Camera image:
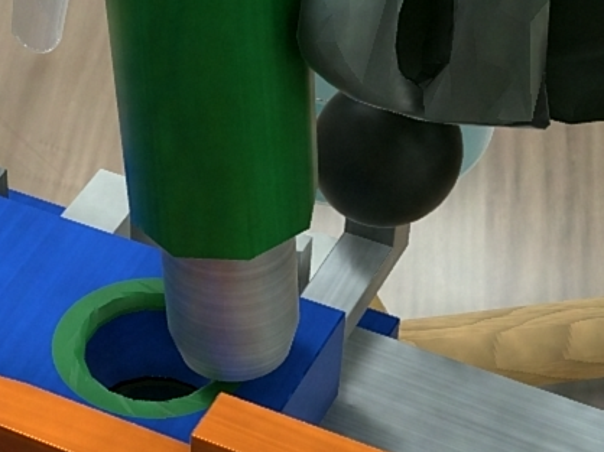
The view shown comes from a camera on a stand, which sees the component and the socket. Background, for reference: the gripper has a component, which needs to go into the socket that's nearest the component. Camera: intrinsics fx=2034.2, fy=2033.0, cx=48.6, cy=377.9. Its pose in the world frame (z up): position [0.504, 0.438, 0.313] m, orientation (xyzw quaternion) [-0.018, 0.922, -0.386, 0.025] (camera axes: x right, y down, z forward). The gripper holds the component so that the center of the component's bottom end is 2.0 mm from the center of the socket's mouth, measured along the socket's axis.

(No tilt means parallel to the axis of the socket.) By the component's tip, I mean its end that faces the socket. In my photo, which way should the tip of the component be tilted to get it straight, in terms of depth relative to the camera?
Away from the camera
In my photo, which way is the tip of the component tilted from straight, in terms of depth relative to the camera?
Toward the camera
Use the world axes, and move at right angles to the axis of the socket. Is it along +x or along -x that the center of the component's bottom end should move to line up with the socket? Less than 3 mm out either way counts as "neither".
+x
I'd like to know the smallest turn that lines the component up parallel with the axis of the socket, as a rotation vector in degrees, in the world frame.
[-2, -5, 0]
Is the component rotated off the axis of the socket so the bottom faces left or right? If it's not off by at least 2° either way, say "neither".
right
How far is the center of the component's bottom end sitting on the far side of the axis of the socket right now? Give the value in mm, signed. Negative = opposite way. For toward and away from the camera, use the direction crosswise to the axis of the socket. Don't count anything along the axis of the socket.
-1.8
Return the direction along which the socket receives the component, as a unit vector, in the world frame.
[0.00, 0.00, -1.00]
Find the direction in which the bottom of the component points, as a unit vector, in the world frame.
[-0.09, 0.03, -1.00]
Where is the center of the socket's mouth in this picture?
(153, 345)
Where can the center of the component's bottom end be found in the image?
(235, 346)
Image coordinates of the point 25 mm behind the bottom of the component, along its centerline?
(224, 194)
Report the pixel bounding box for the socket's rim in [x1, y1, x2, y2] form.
[78, 295, 227, 398]
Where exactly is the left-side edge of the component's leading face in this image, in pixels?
(178, 348)
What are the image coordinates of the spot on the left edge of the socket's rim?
(78, 344)
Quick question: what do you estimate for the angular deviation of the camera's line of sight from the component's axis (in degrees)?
48
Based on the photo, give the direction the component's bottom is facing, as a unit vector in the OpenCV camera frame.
[0.12, 0.73, 0.67]
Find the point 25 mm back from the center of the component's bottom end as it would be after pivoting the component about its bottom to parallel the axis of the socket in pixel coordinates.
(241, 198)
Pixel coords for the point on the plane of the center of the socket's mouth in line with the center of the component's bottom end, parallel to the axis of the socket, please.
(234, 357)
